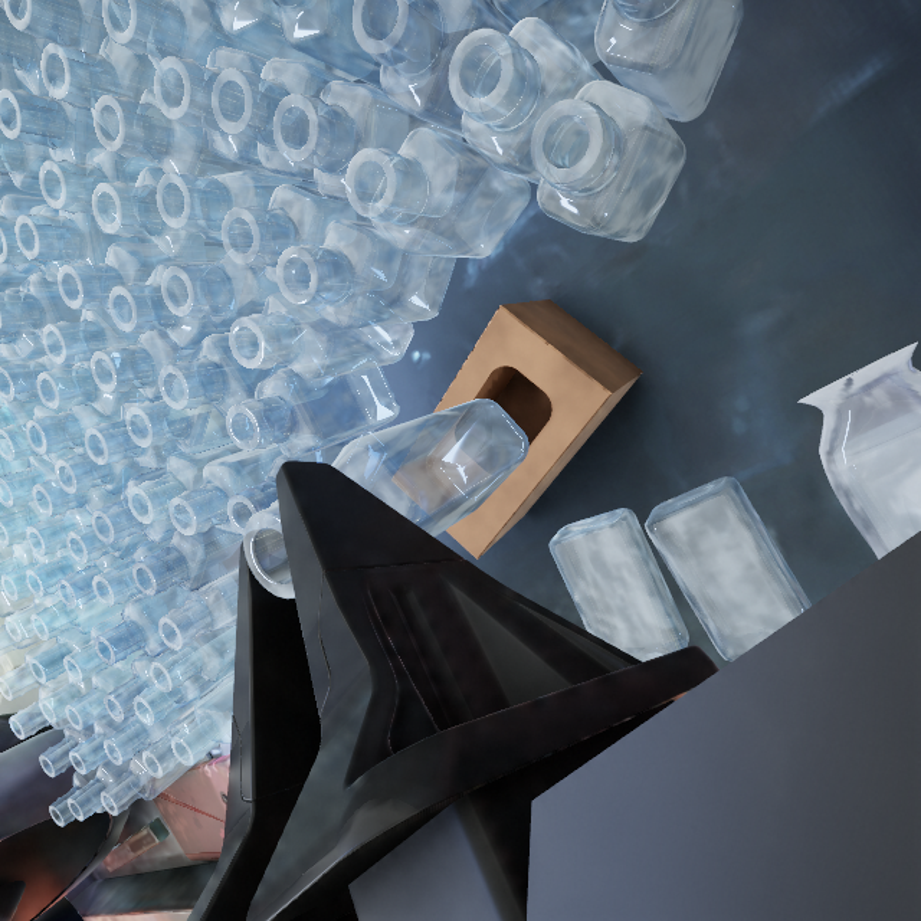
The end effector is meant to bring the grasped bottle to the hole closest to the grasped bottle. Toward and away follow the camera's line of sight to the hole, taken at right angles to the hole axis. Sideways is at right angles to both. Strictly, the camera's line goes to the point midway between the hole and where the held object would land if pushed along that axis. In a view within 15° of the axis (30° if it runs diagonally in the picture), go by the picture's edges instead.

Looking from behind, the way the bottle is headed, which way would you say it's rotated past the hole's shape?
Clockwise.
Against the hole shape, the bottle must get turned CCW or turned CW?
CCW
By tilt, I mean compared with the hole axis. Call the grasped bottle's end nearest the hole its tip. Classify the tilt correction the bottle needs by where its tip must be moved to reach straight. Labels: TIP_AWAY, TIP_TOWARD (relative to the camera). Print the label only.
TIP_AWAY
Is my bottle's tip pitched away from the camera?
No.
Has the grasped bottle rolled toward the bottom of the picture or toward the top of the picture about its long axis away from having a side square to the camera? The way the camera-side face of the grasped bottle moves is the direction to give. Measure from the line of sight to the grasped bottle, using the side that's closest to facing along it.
up
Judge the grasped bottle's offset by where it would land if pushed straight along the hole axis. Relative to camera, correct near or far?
Far
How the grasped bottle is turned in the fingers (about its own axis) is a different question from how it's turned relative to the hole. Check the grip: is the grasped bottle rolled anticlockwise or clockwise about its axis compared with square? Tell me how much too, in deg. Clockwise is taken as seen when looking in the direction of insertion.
clockwise, 4.4 deg
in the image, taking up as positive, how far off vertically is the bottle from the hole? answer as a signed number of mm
-5 mm
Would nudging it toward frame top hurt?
No
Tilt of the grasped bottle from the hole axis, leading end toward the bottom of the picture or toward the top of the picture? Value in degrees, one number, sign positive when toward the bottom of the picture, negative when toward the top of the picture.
2.4
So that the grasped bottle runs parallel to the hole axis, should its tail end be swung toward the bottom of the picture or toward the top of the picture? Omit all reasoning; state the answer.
down
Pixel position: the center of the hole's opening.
(501,422)
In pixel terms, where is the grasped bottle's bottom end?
(479,454)
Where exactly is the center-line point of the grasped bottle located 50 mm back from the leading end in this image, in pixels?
(376,505)
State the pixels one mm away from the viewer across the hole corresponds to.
2.6
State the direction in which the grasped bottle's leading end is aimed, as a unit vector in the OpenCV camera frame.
[0.51, -0.25, 0.83]
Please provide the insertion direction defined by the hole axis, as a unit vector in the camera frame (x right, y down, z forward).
[0.47, -0.27, 0.84]
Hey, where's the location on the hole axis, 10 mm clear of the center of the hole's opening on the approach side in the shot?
(488,429)
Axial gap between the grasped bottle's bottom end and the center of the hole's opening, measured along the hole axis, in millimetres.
26 mm
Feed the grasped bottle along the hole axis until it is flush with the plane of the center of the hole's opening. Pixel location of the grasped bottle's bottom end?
(512,434)
